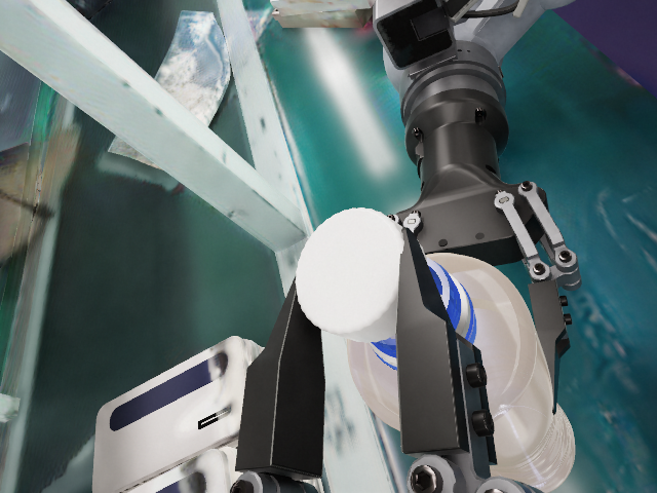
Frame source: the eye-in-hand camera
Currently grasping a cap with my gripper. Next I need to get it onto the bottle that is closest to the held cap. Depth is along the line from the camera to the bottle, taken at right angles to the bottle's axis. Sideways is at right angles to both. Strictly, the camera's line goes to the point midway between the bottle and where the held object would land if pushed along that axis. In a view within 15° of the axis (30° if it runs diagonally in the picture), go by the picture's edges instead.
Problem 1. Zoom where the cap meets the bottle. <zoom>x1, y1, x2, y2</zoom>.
<zoom>240, 190, 500, 450</zoom>
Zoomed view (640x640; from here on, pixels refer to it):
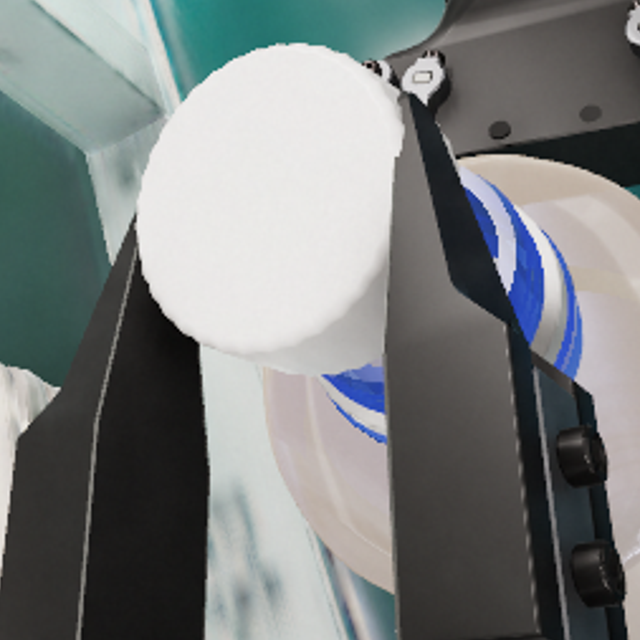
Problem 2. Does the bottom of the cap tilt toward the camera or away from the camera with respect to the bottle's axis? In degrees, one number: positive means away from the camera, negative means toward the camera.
3
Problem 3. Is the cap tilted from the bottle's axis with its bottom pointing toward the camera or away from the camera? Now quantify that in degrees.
away, 3°
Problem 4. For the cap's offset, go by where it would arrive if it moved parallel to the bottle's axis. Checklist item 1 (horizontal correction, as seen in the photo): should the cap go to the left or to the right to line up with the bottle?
Right
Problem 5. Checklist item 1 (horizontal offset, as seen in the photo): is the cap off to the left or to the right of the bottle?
Left
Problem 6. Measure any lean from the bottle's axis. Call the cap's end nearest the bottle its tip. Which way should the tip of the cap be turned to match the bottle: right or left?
Left
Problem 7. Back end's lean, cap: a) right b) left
b
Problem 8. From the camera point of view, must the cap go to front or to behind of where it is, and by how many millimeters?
To front, 7 mm
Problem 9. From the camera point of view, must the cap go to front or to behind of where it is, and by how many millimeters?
To front, 7 mm
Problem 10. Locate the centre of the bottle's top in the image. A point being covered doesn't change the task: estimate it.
[393, 264]
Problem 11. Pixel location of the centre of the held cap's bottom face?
[326, 225]
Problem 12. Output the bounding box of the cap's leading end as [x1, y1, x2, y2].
[204, 83, 466, 376]
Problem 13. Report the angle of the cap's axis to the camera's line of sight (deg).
34°
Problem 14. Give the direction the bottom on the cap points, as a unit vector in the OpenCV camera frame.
[0.58, 0.31, 0.76]
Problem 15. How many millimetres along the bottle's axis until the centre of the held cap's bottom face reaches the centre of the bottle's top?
6 mm
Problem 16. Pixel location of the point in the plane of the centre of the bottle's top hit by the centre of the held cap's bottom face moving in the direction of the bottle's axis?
[344, 245]
